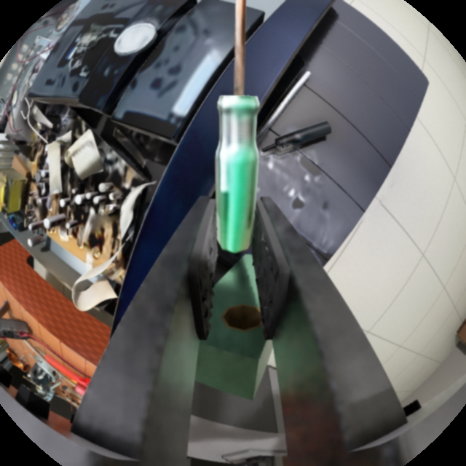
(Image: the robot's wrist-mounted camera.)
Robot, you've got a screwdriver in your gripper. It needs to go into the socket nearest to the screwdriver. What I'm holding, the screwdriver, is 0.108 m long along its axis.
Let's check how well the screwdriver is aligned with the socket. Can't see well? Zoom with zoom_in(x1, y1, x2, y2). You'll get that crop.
zoom_in(90, 120, 340, 370)
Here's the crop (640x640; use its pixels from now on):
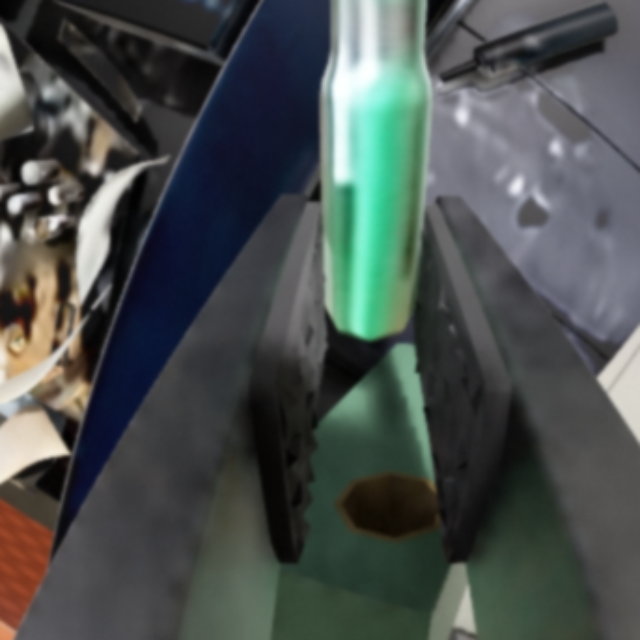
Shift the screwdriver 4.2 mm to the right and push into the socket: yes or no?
No. Swing the screwdriver's back end 25.0 degrees away from the viewer, pivoting on its leading end. Then make that move, and slide it straight in.
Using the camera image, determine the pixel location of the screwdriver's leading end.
[370, 316]
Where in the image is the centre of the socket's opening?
[392, 503]
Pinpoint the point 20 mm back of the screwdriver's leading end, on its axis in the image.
[373, 206]
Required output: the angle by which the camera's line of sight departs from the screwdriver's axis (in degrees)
47.1 degrees
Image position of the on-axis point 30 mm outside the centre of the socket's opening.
[396, 358]
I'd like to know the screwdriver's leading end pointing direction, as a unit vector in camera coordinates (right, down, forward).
[-0.02, 0.77, 0.64]
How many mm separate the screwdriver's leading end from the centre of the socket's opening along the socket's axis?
37.1 mm
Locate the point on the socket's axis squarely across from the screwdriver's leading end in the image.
[396, 316]
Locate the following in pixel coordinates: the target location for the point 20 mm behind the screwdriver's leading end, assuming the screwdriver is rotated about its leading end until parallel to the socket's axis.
[369, 188]
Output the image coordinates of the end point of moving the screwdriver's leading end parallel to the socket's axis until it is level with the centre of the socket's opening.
[369, 503]
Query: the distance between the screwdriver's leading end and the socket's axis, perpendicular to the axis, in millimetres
4.2 mm
